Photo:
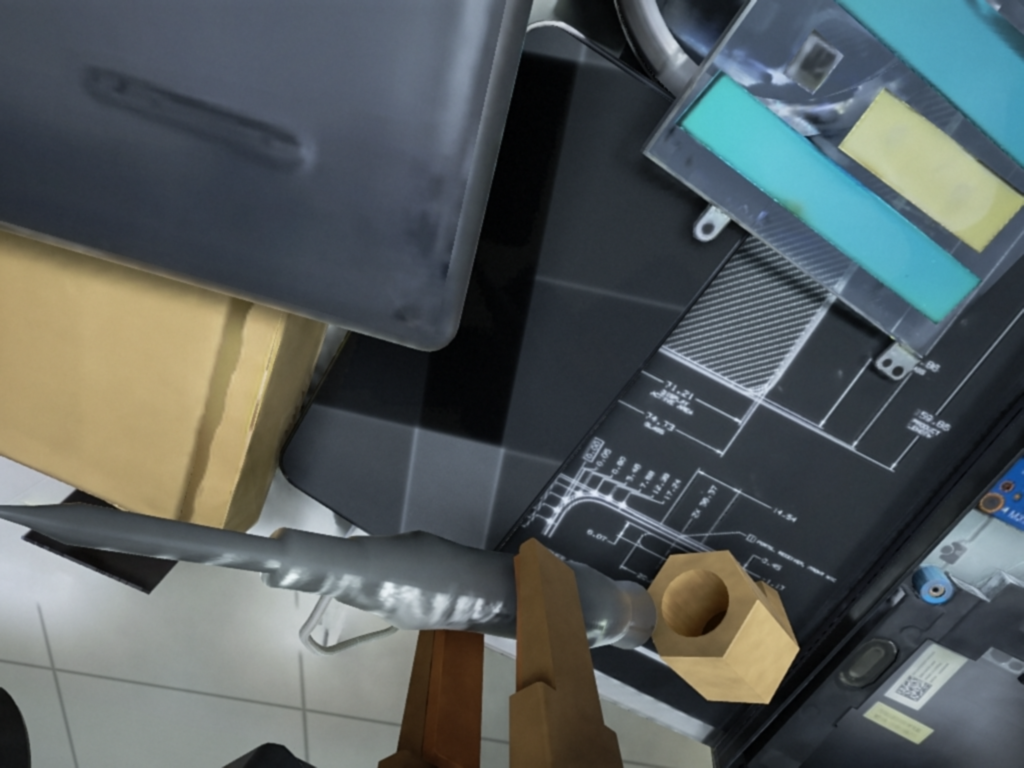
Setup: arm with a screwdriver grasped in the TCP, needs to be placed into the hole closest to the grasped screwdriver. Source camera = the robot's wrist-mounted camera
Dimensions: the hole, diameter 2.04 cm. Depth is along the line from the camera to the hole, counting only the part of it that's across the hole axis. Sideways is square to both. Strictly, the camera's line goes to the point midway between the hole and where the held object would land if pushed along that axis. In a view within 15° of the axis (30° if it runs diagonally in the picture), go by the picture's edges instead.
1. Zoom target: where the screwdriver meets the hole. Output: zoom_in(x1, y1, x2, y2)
zoom_in(500, 460, 790, 750)
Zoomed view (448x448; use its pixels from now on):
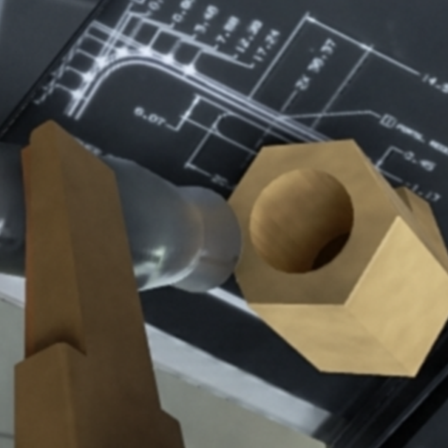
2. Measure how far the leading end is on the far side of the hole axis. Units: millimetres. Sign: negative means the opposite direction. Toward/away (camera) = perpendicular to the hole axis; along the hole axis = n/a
8.3
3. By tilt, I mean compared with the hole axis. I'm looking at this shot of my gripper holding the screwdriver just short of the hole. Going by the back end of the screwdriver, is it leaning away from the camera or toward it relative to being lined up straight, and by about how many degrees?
Toward the camera, 14.8°
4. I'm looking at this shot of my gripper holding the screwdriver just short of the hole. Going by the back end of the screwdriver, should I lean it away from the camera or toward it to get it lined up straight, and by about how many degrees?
Away from the camera, 14.8°
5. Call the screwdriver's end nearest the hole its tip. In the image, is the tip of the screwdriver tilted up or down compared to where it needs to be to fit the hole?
up
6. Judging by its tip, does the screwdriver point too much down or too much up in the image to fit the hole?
up
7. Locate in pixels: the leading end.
(205, 240)
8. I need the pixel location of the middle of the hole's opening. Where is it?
(300, 219)
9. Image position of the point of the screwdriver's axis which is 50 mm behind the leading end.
(53, 216)
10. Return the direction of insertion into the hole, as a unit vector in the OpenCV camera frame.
[0.57, 0.62, 0.53]
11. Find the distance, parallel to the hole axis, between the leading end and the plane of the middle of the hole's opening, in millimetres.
5.1 mm
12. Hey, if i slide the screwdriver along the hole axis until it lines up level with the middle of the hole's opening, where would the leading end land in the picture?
(218, 251)
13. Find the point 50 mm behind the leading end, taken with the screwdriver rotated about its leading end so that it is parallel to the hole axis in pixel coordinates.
(60, 106)
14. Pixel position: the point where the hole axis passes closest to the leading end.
(288, 207)
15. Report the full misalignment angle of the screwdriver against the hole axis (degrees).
20.4 degrees
